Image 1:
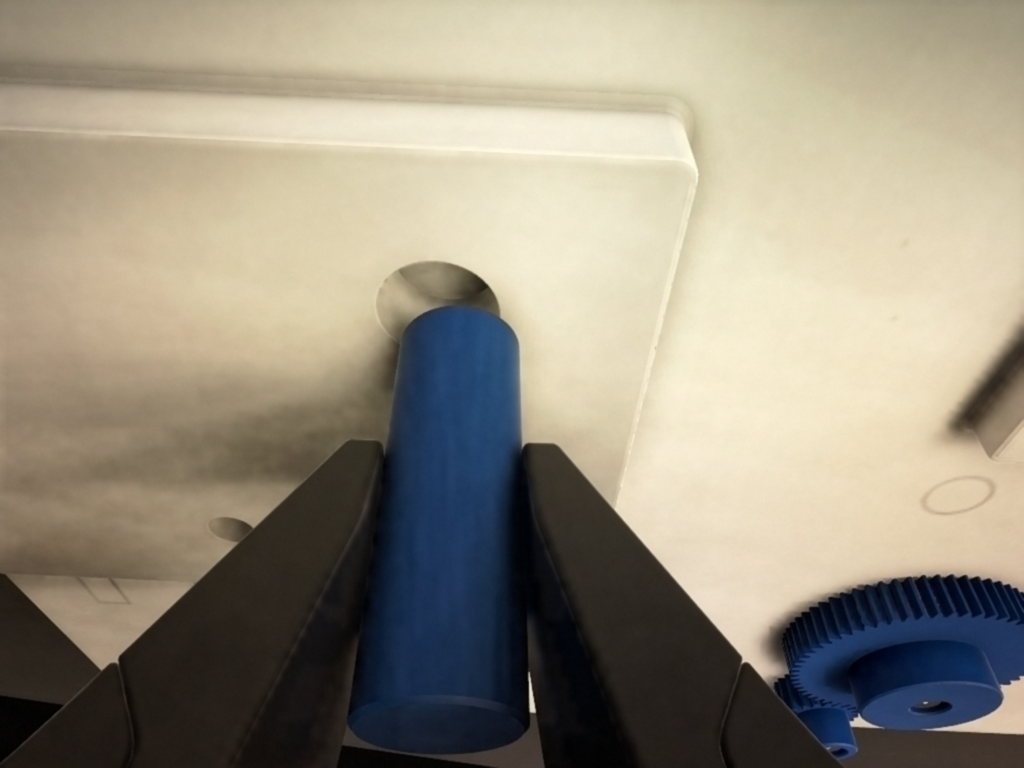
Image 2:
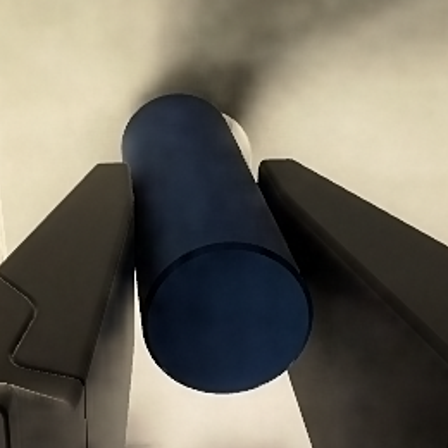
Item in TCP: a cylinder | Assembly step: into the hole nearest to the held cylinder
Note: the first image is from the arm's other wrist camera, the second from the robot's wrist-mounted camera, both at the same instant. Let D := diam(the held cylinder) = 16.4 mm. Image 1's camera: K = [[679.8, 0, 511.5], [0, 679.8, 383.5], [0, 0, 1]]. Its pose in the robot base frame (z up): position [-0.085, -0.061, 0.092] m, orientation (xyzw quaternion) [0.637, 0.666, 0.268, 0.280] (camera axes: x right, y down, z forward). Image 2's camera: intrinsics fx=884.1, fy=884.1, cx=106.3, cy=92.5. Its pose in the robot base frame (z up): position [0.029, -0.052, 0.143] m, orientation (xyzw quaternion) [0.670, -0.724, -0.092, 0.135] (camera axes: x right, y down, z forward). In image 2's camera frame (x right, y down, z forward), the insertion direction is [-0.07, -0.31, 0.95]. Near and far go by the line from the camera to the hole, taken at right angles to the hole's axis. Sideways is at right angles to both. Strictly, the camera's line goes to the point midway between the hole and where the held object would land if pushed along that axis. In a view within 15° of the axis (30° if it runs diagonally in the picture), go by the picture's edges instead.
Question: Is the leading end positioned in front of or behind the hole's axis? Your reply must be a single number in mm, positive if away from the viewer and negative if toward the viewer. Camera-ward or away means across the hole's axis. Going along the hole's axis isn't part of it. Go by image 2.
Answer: -5

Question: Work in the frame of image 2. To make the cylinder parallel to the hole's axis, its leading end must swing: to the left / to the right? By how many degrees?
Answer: left, 2°

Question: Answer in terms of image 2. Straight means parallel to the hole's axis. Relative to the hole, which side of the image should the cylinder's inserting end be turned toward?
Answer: Left

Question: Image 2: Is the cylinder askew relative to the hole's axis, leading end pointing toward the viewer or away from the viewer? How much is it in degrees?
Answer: away, 3°

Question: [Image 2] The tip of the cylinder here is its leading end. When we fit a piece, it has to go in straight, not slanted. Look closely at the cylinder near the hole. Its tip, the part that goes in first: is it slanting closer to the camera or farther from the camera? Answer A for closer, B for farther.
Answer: B
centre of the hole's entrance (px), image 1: (437, 312)
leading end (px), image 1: (460, 347)
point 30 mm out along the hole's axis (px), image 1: (407, 493)
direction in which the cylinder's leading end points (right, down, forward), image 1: [-0.01, -0.74, 0.67]
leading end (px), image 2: (176, 145)
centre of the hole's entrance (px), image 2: (195, 160)
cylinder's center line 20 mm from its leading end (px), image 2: (192, 200)
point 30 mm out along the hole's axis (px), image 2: (237, 256)
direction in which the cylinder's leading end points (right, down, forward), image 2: [-0.02, -0.29, 0.96]
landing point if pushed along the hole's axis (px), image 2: (173, 139)
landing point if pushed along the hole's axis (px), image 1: (461, 334)
